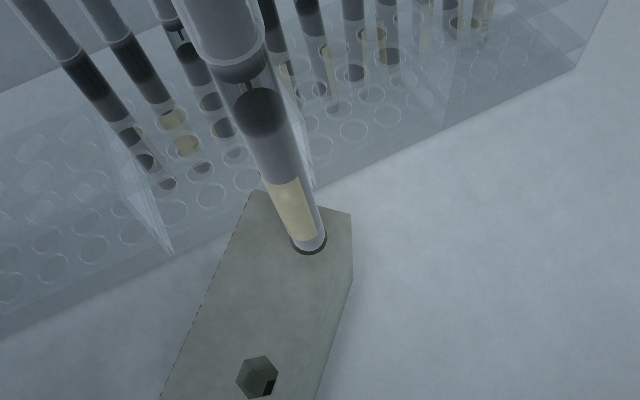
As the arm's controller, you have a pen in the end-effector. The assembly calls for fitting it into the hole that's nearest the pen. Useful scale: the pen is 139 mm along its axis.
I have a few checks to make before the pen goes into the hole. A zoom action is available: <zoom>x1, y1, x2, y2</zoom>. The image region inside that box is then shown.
<zoom>250, 150, 390, 290</zoom>
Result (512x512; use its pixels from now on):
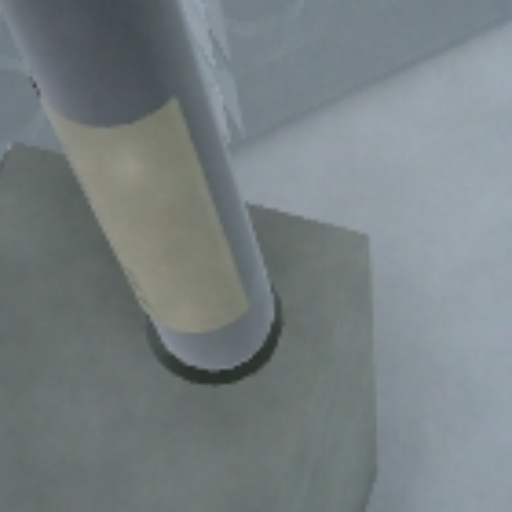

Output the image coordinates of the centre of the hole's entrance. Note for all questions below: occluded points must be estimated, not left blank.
(215, 319)

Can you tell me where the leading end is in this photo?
(219, 324)

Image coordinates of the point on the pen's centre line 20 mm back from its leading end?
(178, 220)

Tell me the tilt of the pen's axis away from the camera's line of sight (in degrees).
23

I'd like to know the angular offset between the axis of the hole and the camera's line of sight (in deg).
24

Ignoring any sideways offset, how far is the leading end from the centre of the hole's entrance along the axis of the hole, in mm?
3.0 mm

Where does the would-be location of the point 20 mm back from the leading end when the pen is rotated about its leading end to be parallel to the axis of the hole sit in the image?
(194, 211)

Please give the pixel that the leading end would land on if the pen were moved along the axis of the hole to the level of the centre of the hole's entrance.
(222, 339)

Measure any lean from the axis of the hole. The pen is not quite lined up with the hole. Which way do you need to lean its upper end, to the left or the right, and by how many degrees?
To the right, 4°

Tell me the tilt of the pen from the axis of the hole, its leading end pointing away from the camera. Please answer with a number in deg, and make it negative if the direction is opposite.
1

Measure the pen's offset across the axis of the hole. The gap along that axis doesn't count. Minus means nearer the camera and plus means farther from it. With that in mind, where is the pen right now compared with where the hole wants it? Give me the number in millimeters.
-1.9 mm

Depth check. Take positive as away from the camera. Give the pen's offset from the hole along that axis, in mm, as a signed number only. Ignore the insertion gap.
-1.9
